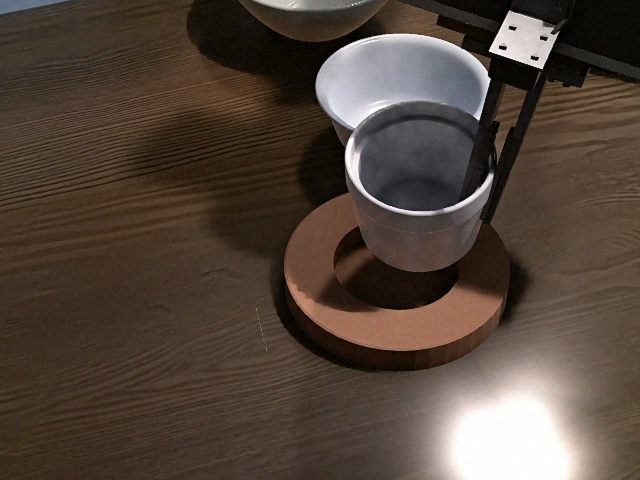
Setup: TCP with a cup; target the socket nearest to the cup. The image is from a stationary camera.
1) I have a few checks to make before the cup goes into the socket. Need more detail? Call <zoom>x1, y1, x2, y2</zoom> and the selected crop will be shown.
<zoom>290, 40, 620, 370</zoom>
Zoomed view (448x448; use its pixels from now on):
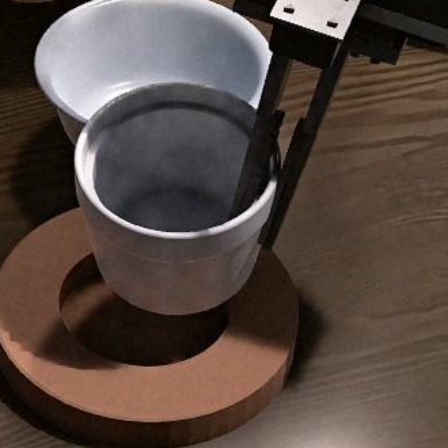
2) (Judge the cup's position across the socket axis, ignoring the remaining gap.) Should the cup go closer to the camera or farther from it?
Closer
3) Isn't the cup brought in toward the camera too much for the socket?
No
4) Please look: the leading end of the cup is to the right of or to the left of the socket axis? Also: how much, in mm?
Right, 12.0 mm
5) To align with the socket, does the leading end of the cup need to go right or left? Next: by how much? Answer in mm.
Left, 12.0 mm
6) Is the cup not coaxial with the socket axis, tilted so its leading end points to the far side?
Yes
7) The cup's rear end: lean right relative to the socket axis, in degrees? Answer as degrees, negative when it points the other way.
-2
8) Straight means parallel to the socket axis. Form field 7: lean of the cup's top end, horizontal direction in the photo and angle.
Left, 2°
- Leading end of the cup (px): (175, 252)
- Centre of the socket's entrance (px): (144, 301)
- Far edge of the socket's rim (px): (149, 241)
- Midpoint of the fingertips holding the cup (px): (251, 235)
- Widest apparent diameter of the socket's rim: 173 px
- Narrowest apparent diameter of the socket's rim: 125 px
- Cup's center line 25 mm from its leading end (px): (175, 217)
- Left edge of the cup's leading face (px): (97, 249)
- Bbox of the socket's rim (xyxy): [59, 241, 231, 366]
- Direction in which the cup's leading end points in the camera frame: [0.06, 0.59, 0.80]
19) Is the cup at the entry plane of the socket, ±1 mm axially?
No
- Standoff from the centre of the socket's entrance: 17.9 mm
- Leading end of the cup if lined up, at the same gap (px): (146, 273)
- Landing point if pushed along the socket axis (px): (173, 280)
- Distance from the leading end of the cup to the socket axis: 18.6 mm
